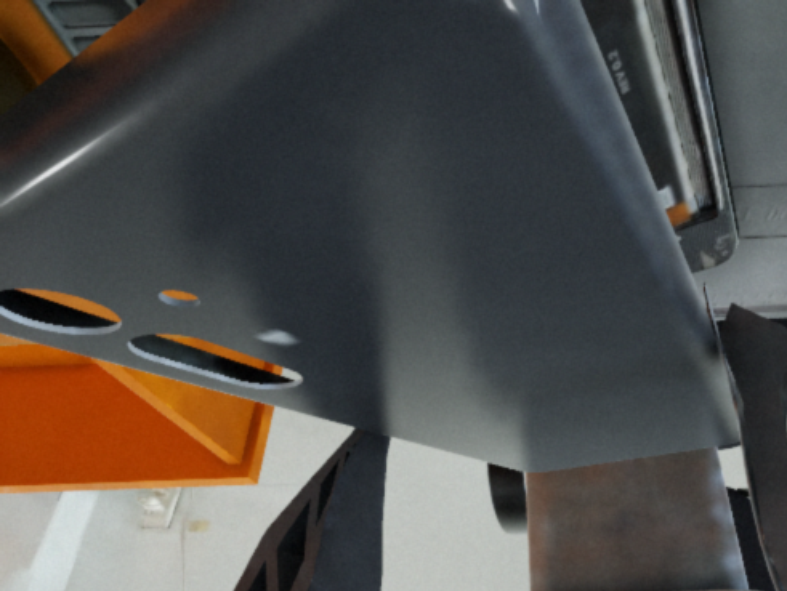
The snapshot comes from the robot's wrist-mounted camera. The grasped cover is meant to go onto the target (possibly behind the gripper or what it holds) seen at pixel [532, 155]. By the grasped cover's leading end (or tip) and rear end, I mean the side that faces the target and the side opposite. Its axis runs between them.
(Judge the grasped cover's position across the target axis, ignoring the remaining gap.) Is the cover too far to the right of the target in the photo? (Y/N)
N
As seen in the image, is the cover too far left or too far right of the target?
Too far left
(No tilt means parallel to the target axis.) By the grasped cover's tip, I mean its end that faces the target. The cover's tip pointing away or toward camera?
toward
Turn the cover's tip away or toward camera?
away
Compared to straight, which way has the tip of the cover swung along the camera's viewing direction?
Toward the camera
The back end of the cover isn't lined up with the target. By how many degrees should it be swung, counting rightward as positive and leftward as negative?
-2°
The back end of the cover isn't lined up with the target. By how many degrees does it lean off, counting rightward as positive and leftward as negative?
+2°
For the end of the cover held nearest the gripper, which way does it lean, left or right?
right
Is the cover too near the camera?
No
